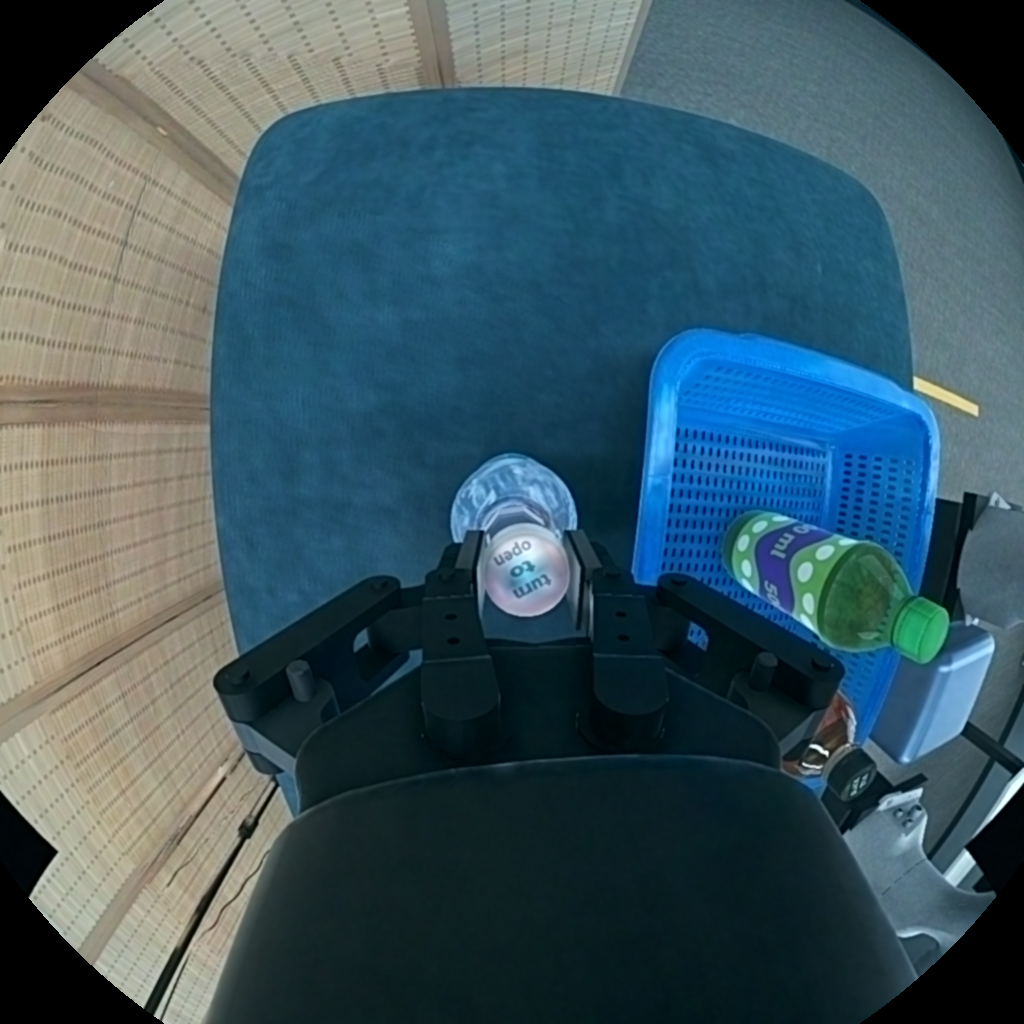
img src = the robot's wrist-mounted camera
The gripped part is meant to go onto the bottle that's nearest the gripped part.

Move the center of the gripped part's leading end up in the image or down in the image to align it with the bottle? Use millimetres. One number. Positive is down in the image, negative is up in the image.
-7

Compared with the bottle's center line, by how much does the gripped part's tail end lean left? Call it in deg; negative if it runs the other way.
0

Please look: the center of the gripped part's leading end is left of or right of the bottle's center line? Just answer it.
right

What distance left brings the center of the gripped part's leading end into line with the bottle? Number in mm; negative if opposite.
3

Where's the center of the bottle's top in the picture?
(515, 543)

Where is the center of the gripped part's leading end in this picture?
(524, 564)

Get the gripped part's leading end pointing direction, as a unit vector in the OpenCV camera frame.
[-0.01, -0.13, 0.99]

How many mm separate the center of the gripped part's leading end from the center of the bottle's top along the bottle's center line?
Can't tell exactly when looking along the axis: probably 0 to 12 mm. A side view would help.

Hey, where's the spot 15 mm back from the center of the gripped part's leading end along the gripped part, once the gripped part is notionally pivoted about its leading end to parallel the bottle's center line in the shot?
(526, 576)

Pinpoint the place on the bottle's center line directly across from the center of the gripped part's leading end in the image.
(515, 546)

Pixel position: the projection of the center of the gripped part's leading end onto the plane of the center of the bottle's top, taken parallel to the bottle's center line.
(524, 560)
